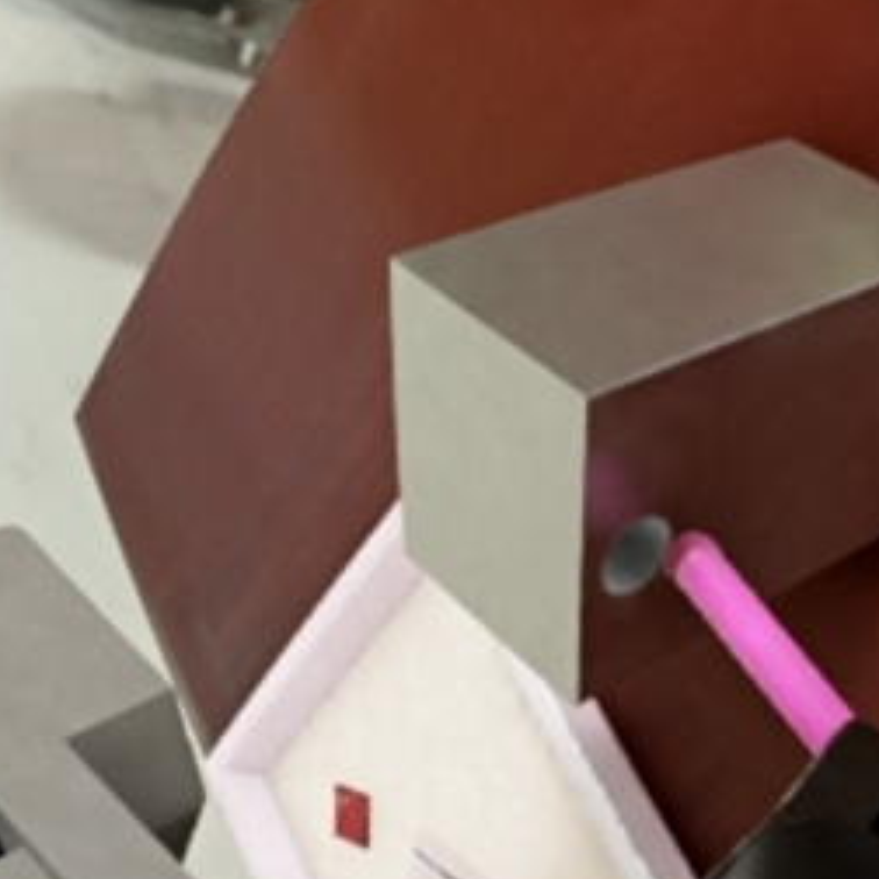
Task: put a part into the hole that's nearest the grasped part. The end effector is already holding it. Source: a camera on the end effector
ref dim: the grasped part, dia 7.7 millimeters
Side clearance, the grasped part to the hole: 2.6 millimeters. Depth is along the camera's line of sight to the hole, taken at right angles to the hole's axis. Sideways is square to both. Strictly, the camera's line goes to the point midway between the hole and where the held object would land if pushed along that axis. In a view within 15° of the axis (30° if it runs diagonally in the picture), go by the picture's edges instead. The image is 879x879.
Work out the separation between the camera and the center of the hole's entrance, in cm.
21.3 cm
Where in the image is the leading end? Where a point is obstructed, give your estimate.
(683, 548)
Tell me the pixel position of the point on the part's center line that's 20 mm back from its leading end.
(761, 644)
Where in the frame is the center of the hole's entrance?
(636, 556)
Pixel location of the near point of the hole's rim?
(615, 540)
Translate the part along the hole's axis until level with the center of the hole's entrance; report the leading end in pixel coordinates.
(653, 525)
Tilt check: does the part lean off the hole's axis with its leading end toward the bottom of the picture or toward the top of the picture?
up
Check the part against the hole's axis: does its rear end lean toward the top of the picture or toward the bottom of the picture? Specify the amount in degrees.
12° down
